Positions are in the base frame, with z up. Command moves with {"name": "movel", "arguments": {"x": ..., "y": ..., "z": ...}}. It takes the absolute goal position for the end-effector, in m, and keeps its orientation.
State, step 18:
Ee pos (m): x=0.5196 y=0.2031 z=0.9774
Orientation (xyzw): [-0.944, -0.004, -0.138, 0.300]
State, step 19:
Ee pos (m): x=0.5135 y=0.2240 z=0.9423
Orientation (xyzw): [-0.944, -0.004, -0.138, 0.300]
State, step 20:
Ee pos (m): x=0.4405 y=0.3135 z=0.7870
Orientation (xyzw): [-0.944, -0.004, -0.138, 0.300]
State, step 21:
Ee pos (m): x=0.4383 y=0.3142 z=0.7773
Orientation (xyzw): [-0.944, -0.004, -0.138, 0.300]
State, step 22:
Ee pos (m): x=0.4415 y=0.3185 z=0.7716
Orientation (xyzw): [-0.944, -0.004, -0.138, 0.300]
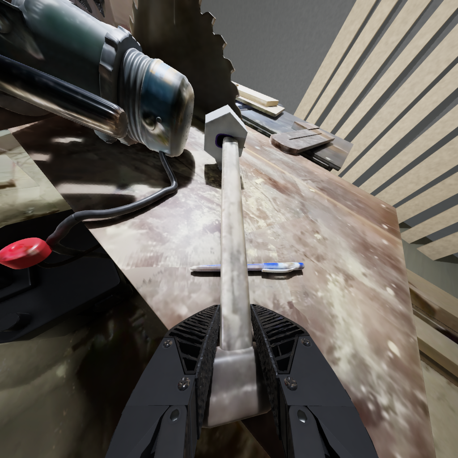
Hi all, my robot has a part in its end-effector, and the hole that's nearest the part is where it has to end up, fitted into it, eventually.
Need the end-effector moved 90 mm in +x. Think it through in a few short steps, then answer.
Now at x=0.4415 y=0.3185 z=0.7716
Move by x=0.0900 y=0.0000 z=0.0000
x: 0.4415 + 0.0900 = 0.5315
y: 0.3185 + 0.0000 = 0.3185
z: 0.7716 + 0.0000 = 0.7716
So: {"name": "movel", "arguments": {"x": 0.5315, "y": 0.3185, "z": 0.7716}}
